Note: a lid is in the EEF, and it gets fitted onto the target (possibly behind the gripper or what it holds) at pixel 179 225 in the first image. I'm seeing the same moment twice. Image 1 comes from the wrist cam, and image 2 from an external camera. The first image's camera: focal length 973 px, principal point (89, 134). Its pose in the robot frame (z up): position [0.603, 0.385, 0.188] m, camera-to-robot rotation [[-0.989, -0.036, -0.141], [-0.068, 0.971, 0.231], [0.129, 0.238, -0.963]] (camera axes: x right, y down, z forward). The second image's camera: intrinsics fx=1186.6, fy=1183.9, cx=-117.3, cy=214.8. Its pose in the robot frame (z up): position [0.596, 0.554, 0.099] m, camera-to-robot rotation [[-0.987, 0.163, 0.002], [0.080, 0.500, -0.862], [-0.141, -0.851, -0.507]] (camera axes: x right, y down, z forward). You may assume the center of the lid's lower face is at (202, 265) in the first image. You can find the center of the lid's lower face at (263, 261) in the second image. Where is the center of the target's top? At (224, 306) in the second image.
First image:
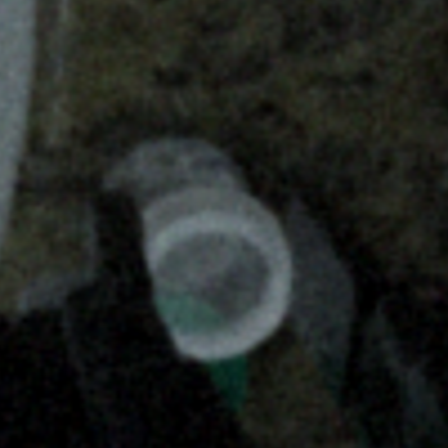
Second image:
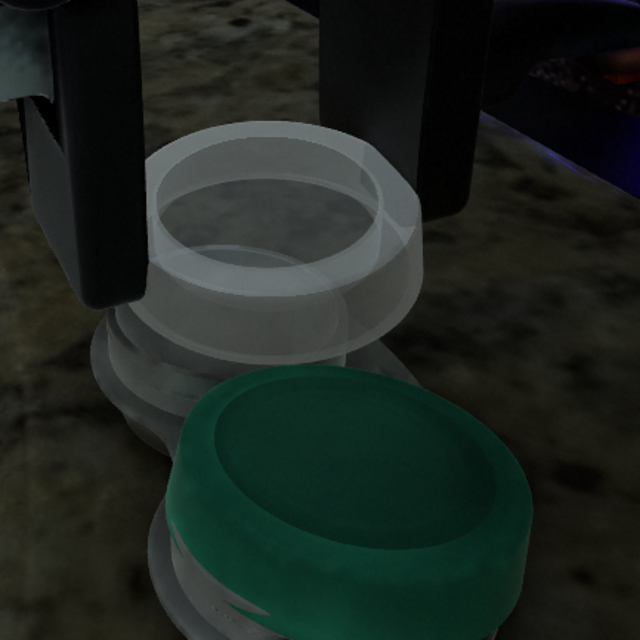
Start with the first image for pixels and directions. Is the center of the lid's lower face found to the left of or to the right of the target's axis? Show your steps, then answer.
Leading end at (202, 265), target at (179, 225)
Gap along the axis ≈ 8.7 mm
Pushed straight on, it lands at (191, 248)
Its miss has a component of 12.6 px right
Scale that way ≈ 5.11 px/mm
Offset = 12.6 / 5.11 = 2.5 mm
Answer: right

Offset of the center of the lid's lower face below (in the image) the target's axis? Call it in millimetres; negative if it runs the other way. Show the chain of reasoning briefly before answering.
Leading end at (202, 265), target at (179, 225)
Gap along the axis ≈ 8.7 mm
Pushed straight on, it lands at (191, 248)
Its miss has a component of 23.6 px toward the bottom of the picture
Scale that way ≈ 4.93 px/mm
Offset = 23.6 / 4.93 = 4.8 mm
Answer: 4.8

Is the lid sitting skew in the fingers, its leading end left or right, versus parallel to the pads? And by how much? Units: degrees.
0°

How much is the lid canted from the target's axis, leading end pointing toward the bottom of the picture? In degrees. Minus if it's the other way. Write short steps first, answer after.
Leading end at (202, 265)
10 mm back along its center line: (212, 292)
If it were straight, that would be at (216, 286)
The difference has a component of 6.1 px toward the bottom of the picture
At about 5.35 px/mm, that's 6.1 / 5.35 = 1.1 mm
Its tail end leans asin(1.1 / 10) = 6° that way, so its leading end points toward the top of the picture
Answer: -6

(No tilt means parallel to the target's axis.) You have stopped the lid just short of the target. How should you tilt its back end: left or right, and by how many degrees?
Right, 4°

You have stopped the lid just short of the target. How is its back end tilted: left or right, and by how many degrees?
Left, 4°
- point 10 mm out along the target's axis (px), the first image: (191, 243)
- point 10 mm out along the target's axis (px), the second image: (224, 234)
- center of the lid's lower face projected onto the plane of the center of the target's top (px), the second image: (262, 325)
